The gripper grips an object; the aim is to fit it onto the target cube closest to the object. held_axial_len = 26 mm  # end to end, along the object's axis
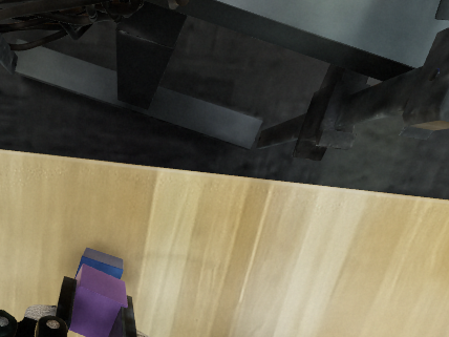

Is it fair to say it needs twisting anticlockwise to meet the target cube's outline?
Yes

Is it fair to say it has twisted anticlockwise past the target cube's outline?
No

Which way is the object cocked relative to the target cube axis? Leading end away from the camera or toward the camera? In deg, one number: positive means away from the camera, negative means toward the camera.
-9

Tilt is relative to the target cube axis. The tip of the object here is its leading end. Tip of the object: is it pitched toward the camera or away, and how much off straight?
Toward, 9°

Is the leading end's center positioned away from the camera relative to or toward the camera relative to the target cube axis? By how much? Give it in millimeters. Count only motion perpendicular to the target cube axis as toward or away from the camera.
Away, 0.9 mm

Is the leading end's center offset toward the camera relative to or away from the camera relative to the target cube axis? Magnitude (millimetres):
Away, 0.9 mm

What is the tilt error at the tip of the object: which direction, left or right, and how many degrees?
Left, 5°

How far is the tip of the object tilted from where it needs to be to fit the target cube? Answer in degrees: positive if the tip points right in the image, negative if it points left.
-5°

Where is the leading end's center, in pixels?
(94, 290)

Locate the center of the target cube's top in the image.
(95, 282)

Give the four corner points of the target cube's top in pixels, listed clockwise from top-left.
(81, 255), (124, 269), (109, 308), (68, 295)

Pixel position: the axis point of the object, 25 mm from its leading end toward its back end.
(92, 316)

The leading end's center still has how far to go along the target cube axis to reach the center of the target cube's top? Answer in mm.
11.6 mm

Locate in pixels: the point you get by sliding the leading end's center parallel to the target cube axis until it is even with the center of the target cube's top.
(95, 284)

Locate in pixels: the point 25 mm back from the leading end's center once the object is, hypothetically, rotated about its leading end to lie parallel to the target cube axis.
(90, 308)
